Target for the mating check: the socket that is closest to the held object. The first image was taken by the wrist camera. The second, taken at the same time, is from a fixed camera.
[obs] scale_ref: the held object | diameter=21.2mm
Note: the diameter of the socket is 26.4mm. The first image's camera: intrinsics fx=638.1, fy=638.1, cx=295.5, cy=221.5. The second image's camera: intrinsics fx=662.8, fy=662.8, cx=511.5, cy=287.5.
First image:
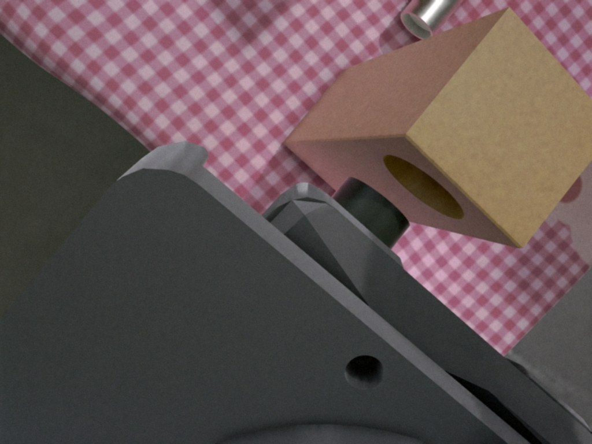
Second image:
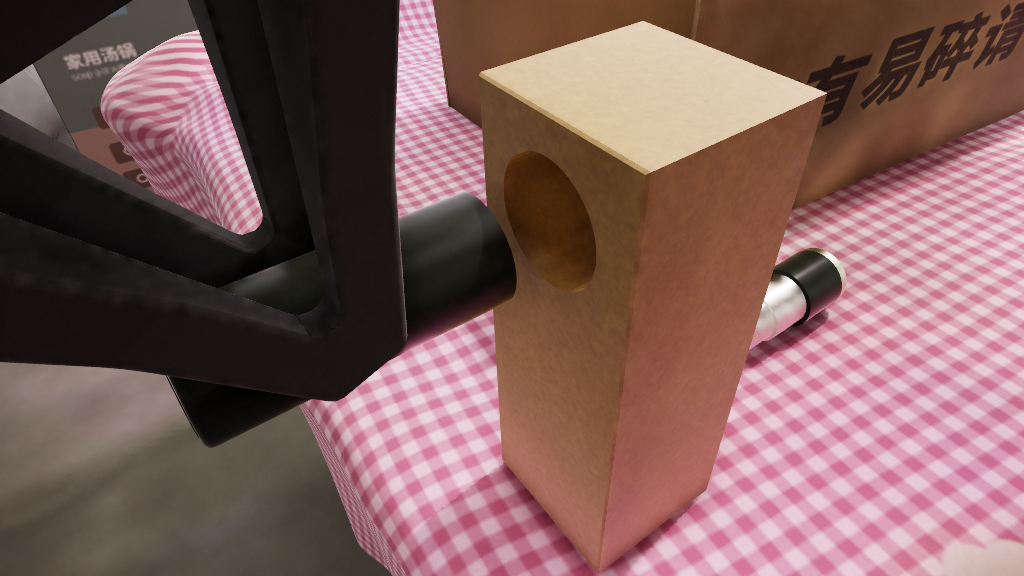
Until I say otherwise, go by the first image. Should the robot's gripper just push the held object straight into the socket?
Not yet. Shift the held object 6.8 mm to the right and 1.9 mm nearer to the camera. Then push it straight in.
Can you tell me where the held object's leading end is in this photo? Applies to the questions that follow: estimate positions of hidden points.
(377, 202)
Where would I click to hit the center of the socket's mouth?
(422, 187)
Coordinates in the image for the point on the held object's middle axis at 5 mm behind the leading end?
(366, 216)
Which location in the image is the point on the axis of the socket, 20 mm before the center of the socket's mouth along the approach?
(375, 245)
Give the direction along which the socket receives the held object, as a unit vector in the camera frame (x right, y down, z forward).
[0.63, -0.77, 0.09]
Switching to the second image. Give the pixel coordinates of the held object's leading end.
(481, 248)
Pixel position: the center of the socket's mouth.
(546, 223)
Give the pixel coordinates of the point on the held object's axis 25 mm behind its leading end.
(353, 305)
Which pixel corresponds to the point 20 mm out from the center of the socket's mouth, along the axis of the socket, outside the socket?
(449, 267)
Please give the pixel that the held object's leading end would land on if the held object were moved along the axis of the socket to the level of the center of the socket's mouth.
(527, 227)
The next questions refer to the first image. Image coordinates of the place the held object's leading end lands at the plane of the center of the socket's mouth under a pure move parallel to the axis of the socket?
(401, 173)
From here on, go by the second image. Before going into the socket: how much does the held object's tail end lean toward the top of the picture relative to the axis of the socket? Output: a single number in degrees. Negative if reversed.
0.2
